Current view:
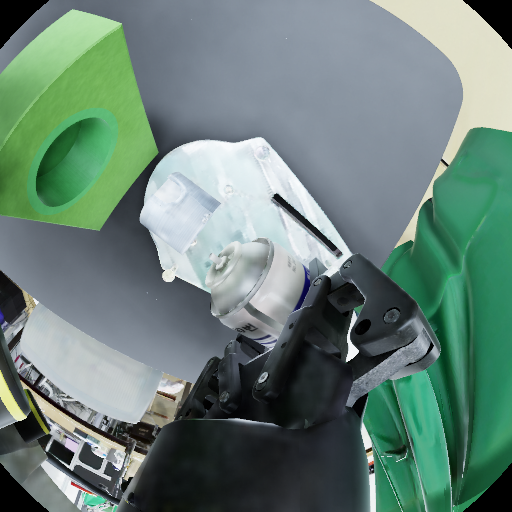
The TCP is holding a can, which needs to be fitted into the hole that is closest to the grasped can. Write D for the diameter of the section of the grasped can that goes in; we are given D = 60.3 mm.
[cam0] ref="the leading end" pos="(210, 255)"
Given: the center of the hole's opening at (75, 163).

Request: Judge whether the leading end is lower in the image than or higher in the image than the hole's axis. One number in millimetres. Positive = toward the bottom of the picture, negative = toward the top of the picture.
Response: -6.7
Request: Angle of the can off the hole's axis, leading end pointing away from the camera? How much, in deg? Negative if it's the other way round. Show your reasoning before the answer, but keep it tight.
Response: If it were straight, the can would be seen about 95° from end-on
It's seen about 102° from end-on
Its tail end leans 102 - 95 = 7° further from the camera, so its leading end points nearer to the camera
Answer: -7
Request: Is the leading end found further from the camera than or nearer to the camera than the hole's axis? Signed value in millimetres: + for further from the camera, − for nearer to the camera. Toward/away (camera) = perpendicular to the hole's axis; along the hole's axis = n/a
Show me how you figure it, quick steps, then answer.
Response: Leading end at (210, 255), hole at (75, 163)
Gap along the axis ≈ 107.6 mm
Pushed straight in, it lands at (81, 155)
Its miss has a component of 0.6 px nearer to the camera
Scale that way ≈ 0.82 px/mm
Offset = 0.6 / 0.82 = 0.7 mm
Answer: -0.7
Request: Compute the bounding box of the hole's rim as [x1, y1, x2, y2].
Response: [35, 117, 111, 206]
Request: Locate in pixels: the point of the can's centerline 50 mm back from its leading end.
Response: (271, 298)
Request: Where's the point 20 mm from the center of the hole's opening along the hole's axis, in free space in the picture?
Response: (94, 179)
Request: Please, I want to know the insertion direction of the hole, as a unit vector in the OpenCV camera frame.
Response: [-0.77, -0.59, -0.24]
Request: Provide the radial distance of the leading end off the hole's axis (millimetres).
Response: 6.8 mm
